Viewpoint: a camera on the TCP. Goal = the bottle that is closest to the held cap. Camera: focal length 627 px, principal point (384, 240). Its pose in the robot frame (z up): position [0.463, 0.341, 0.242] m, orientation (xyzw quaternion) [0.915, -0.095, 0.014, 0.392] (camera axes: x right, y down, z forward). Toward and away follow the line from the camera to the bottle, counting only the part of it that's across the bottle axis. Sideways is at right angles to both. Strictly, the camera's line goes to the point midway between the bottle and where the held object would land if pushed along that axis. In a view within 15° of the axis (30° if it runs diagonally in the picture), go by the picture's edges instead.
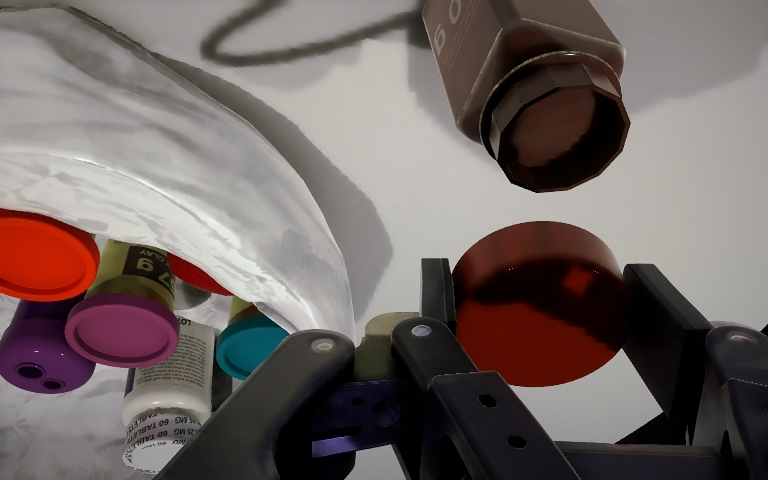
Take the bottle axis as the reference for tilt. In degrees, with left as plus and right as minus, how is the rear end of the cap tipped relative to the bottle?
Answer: +2.9°

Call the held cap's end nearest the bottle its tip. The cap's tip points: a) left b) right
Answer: b

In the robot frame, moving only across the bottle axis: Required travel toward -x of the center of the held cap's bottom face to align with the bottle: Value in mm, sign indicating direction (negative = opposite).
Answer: -18.7

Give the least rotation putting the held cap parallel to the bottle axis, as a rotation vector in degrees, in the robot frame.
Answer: [12, 7, 0]

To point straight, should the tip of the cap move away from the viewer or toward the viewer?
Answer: toward

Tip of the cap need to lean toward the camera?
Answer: Yes

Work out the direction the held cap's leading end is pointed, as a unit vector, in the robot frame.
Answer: [0.11, -0.21, -0.97]

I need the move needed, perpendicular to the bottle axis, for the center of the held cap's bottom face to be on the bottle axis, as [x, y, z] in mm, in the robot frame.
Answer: [18.7, 14.6, 0.0]

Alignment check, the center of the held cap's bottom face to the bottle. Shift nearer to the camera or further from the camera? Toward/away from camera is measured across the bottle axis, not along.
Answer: nearer

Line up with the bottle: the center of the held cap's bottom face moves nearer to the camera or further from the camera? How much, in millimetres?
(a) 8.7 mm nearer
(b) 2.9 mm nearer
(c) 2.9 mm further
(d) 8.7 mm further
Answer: a

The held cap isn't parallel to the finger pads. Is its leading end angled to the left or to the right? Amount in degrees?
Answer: right, 0.1°

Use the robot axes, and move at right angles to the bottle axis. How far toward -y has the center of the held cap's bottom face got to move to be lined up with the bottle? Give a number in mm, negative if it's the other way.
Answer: -14.6
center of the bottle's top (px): (563, 143)
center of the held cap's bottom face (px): (532, 290)
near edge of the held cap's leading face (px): (504, 226)
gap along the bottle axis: 38.1 mm
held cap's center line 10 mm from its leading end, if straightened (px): (543, 321)
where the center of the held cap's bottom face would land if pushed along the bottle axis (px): (499, 193)
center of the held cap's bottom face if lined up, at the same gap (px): (610, 239)
